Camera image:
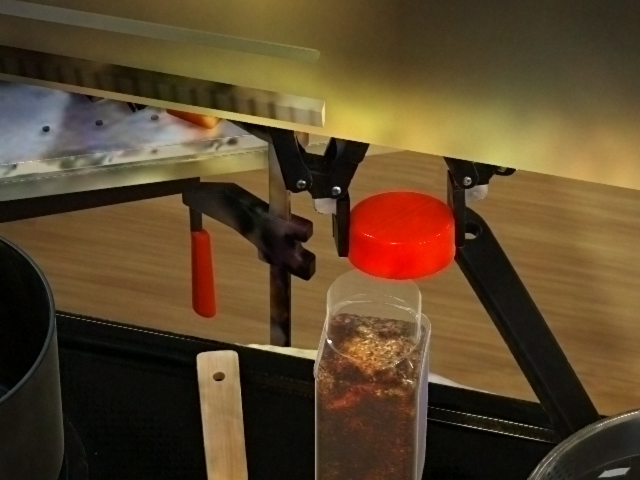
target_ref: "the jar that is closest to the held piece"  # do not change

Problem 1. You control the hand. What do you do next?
Tilt the held piece's rear end 2° to the right and 11° nearer to the camera, pivoting on its bottom. Move the held piece 1.32 cm to the left and 0.75 cm nearer to the camera. Then guide it straight on.
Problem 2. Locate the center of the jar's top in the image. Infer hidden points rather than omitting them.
(374, 298)
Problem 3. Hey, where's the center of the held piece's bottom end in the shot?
(401, 251)
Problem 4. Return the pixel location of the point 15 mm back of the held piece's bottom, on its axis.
(401, 227)
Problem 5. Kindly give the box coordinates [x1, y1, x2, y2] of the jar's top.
[327, 266, 421, 331]
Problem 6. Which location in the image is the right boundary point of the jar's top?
(422, 300)
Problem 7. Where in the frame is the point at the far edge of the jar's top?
(375, 266)
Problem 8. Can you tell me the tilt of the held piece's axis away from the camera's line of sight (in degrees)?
59
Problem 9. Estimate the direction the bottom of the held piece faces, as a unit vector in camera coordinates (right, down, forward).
[0.02, 0.86, 0.51]
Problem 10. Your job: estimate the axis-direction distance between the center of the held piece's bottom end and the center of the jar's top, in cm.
2.78
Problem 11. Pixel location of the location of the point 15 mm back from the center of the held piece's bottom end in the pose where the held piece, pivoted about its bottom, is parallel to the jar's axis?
(402, 230)
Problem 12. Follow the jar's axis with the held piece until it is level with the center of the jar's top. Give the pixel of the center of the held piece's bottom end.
(399, 290)
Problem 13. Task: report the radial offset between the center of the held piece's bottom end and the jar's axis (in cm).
1.52
